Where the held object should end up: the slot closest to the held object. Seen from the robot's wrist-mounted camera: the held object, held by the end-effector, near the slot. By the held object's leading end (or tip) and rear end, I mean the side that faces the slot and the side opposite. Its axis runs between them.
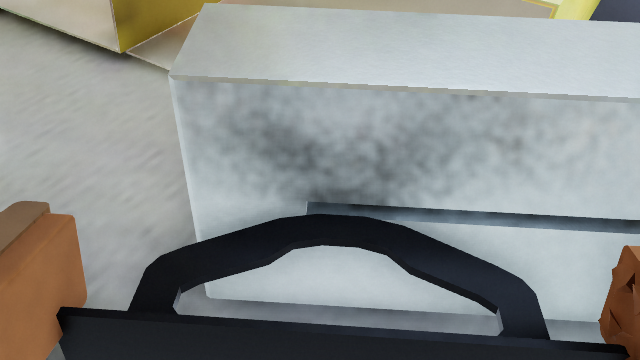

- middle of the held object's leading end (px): (341, 218)
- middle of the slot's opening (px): (479, 218)
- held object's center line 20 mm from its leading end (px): (335, 328)
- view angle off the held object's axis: 41 deg
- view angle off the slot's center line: 46 deg
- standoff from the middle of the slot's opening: 2 mm
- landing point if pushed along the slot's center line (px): (341, 211)
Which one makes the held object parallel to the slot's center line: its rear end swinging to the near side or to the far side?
far side
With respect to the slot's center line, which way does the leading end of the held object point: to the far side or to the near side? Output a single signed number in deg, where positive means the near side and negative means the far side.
-4
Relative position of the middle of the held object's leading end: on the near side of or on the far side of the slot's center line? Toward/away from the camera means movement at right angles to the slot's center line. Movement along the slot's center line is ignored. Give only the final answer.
near side
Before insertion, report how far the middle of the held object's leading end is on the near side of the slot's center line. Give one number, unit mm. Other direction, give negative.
4
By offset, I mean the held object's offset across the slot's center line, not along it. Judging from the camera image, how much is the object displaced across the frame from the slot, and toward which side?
20 mm toward the left
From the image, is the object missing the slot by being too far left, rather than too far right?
Yes
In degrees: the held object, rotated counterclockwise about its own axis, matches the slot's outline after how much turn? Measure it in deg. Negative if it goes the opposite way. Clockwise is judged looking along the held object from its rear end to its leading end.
0
